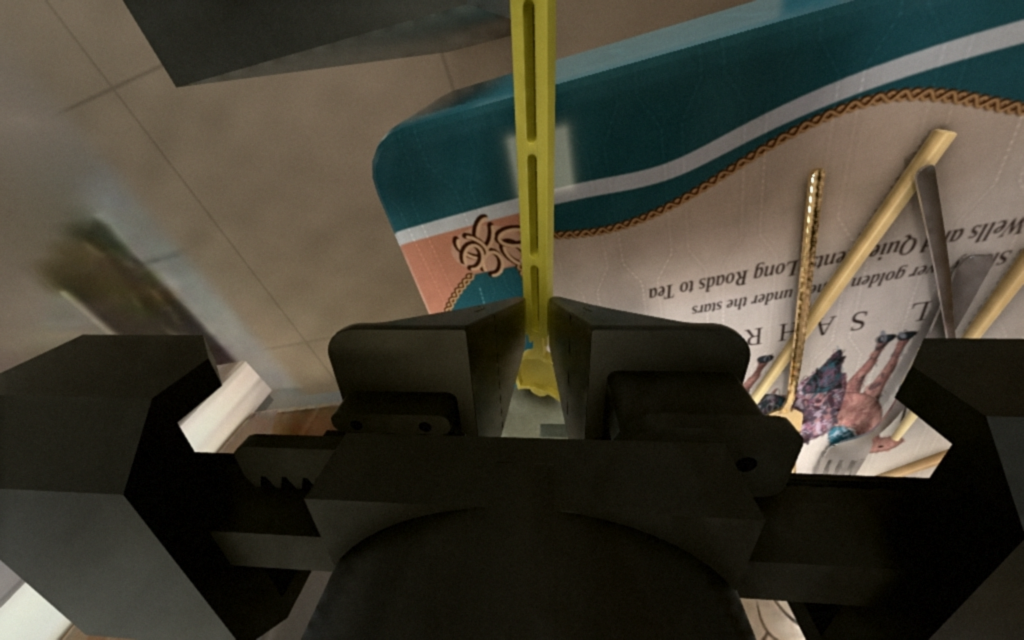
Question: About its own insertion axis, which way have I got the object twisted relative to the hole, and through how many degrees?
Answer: Clockwise, through 18 degrees.

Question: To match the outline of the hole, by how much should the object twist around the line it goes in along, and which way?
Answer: Anticlockwise, 18°.

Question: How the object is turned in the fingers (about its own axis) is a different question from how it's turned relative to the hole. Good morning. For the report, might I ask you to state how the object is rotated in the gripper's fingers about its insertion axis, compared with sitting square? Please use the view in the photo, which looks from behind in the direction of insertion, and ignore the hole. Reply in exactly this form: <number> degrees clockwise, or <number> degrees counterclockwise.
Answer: 20 degrees clockwise

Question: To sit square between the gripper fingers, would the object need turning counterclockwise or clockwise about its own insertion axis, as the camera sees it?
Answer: Counterclockwise

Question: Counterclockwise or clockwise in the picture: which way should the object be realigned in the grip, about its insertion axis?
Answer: counterclockwise

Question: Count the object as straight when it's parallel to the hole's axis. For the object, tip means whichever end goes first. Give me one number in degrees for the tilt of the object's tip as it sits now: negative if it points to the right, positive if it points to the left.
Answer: +4°

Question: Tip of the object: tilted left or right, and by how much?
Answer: Left by 4°

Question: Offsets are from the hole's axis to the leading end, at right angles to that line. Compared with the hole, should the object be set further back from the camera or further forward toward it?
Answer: Further forward

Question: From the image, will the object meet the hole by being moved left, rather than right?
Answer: No

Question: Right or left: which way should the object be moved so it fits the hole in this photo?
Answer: right

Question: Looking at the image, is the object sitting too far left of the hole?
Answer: Yes
